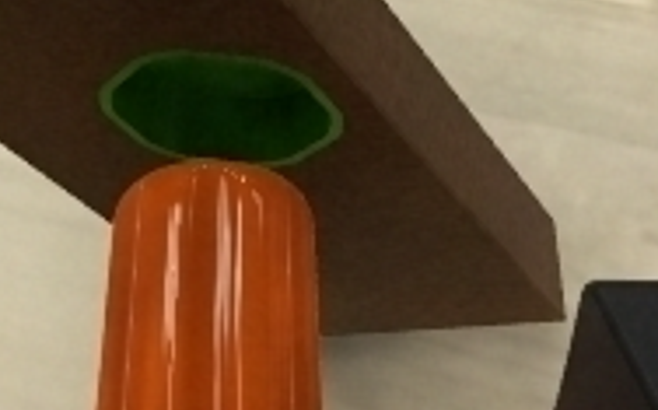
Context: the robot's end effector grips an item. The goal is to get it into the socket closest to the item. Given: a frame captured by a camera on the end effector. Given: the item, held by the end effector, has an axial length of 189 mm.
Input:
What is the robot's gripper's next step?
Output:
Tilt the item's back end 6° left, pivoting on its leading end. Shift the item 0.36 cm closer to the camera. Then slide it straight in.
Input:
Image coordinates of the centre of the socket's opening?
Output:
(220,113)
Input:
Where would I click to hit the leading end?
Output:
(214,186)
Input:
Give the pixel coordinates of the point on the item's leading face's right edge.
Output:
(297,189)
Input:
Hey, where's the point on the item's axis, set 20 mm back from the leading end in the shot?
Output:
(210,337)
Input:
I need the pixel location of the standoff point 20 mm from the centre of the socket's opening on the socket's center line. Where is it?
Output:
(203,250)
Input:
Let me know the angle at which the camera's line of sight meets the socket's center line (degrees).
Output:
64°
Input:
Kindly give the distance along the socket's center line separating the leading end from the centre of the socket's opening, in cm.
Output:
0.96 cm
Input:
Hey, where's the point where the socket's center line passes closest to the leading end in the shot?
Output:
(212,176)
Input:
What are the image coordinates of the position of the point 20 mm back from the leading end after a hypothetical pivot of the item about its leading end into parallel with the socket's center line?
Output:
(196,335)
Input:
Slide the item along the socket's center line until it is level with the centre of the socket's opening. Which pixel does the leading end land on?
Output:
(222,124)
